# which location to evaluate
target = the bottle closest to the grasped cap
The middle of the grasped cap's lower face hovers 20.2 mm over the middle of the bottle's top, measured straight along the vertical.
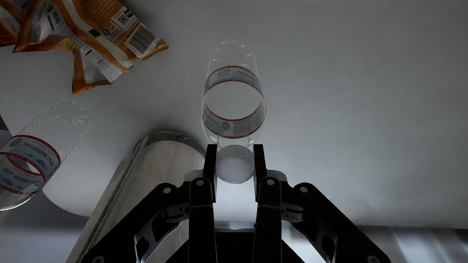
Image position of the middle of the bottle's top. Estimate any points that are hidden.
(233, 149)
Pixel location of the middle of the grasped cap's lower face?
(235, 160)
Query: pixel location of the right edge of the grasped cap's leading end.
(254, 160)
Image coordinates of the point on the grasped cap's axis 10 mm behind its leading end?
(234, 169)
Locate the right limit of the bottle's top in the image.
(247, 150)
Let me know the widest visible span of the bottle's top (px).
28
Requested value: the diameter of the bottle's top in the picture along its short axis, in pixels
22
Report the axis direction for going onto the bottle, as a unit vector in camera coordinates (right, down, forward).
[0.01, -0.57, 0.82]
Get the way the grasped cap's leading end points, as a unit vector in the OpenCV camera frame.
[0.01, -0.57, 0.82]
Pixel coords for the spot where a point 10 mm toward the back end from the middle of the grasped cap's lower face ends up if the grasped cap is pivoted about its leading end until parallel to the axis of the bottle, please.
(234, 169)
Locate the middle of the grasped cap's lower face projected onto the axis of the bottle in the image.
(232, 167)
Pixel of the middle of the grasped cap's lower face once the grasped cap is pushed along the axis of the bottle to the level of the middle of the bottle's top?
(235, 142)
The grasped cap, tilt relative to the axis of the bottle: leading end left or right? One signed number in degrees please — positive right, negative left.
0
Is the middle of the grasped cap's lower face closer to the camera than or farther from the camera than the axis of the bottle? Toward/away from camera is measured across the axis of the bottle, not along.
Closer
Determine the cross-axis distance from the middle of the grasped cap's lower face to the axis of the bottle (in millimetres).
7
